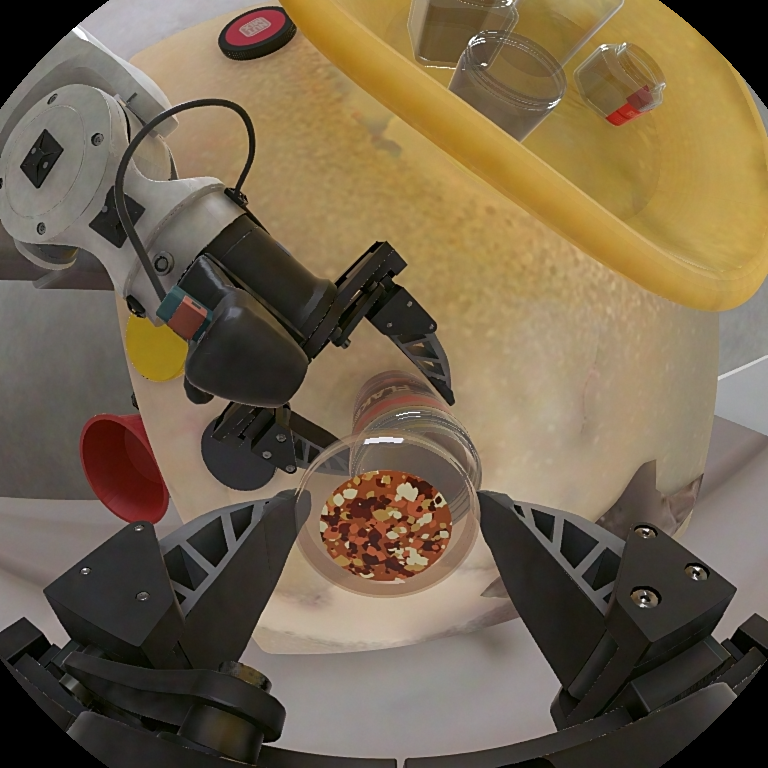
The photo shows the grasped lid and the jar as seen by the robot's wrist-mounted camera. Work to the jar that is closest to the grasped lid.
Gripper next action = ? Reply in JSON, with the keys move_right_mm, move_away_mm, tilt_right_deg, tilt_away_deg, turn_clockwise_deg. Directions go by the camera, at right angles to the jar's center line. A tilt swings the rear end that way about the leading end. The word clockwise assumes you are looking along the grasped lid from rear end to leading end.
{"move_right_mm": 15.8, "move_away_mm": 7.9, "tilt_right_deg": 2, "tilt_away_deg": 7, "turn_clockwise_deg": 0}
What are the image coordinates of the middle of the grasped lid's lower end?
[385, 514]
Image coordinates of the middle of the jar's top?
[420, 488]
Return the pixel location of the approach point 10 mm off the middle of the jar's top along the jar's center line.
[424, 500]
